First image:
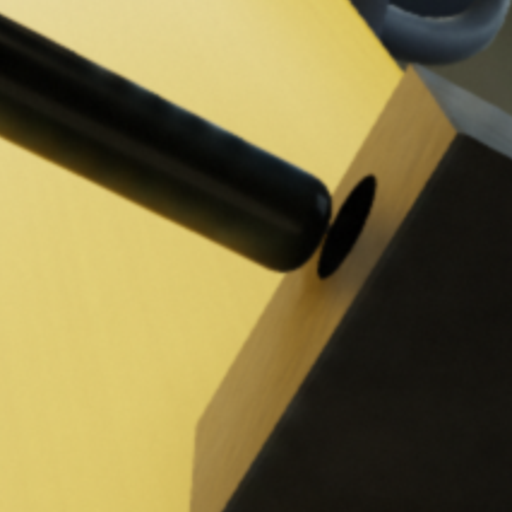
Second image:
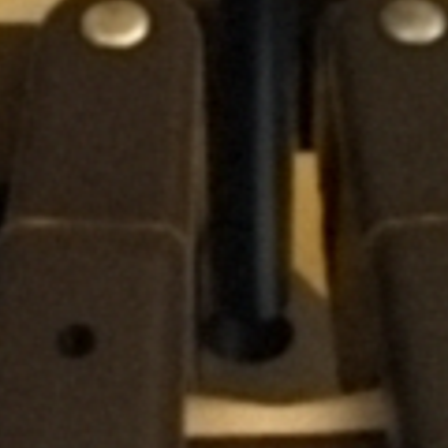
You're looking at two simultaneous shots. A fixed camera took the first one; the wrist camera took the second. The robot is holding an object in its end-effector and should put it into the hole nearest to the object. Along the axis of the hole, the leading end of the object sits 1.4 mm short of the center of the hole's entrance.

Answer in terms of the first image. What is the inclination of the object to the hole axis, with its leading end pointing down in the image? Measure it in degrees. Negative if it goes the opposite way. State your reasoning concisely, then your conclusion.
Leading end at (318, 236)
30 mm back along its center line: (30, 91)
If it were straight, that would be at (30, 91)
The difference has a component of 0.4 px up in the image
At about 11.06 px/mm, that's 0.4 / 11.06 = 0.0 mm
Its tail end leans asin(0.0 / 30) = 0° that way
Answer: 0

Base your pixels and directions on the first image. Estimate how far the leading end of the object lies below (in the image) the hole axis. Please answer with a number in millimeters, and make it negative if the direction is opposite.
2.0

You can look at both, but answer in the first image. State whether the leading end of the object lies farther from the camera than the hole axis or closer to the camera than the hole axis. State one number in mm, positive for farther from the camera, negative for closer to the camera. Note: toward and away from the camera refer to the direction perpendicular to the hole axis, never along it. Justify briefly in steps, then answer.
The first image: leading end at (318, 236), hole at (346, 226)
The second image: leading end at (250, 307), hole at (247, 333)
Let g be the gap along the axis, d the offset away from the first image's camera, and s the offset downward in the first image
s ≈ 2.0 mm
In the first image it looks 2.0 mm out along the axis: 0.97 g + 0.26 d = 2.0
In the second image it looks 0.4 mm across the axis (right is positive): 0.7 d - 0.71 s = 0.4
Solving: g = 1.4 mm, d = 2.6 mm
Answer: 2.6
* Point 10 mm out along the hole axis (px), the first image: (252, 178)
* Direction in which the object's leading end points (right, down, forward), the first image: [0.88, 0.44, 0.20]
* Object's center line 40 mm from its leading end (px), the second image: (248, 14)
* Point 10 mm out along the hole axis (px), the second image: (247, 268)
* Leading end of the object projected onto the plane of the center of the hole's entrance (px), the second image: (250, 316)
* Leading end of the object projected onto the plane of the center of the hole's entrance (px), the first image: (330, 242)
